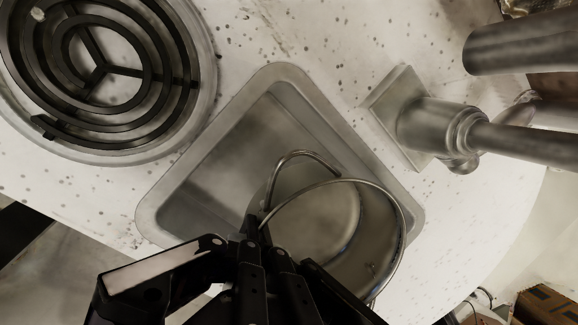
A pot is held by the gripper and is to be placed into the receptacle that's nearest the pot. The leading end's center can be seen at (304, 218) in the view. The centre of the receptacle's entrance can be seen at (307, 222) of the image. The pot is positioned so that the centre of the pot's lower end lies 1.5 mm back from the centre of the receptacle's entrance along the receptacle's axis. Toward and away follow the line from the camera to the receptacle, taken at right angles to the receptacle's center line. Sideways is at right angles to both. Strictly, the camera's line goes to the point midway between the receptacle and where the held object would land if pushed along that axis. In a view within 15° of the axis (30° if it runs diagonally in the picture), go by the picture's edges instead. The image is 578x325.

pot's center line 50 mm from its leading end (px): (325, 250)
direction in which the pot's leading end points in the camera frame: [-0.28, -0.31, 0.91]
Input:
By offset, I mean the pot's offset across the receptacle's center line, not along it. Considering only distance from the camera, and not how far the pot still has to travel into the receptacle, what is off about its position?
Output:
It is too close to the camera
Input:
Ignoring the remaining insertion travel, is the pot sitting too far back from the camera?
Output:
No.
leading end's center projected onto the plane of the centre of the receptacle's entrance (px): (303, 217)
